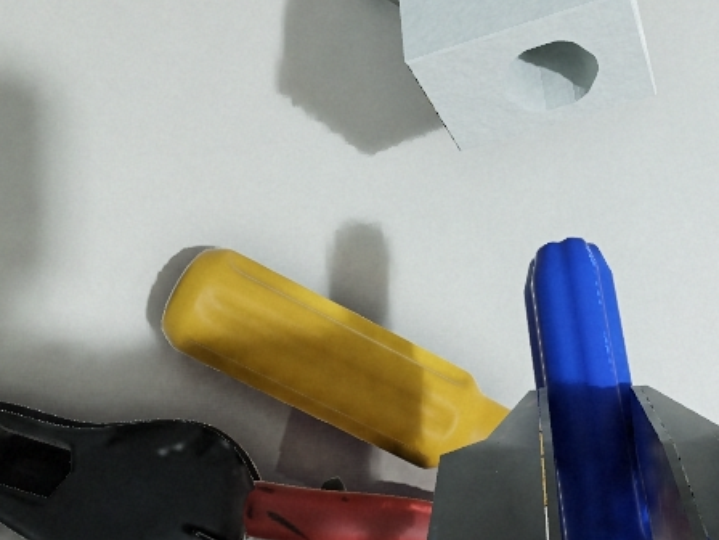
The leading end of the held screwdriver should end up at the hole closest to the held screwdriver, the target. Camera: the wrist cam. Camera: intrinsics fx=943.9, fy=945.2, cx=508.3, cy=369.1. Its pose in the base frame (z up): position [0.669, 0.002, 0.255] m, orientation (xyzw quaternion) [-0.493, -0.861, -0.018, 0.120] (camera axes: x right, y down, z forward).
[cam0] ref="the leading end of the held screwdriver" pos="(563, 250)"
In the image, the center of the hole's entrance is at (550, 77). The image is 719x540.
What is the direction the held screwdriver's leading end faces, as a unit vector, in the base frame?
[-0.80, -0.50, -0.32]
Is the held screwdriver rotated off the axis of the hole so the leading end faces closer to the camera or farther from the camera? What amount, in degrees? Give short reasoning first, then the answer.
If it were straight, the held screwdriver would be seen about 60° from end-on
It's seen about 60° from end-on
Its rear end leans 60 - 60 = 0°
So: 0°
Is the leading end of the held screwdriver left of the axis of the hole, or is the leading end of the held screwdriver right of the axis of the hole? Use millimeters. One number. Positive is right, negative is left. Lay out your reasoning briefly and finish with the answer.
Leading end at (563, 250), hole at (550, 77)
Gap along the axis ≈ 36.1 mm
Pushed straight in, it lands at (535, 72)
Its miss has a component of 13.8 px left
Scale that way ≈ 5.74 px/mm
Offset = 13.8 / 5.74 = 2.4 mm
So: -2.4
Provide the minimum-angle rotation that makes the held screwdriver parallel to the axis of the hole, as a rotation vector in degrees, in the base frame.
[0, -1, 0]
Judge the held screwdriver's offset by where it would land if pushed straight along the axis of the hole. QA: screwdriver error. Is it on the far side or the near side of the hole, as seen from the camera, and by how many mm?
Near side, 2.1 mm
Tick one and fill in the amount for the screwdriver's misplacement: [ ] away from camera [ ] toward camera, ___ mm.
Toward camera, 2.1 mm
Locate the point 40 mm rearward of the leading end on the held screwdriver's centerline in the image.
(600, 494)
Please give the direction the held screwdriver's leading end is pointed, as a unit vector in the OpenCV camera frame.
[-0.11, -0.91, 0.39]
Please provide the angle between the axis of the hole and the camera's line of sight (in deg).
50°
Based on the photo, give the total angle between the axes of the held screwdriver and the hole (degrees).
1°
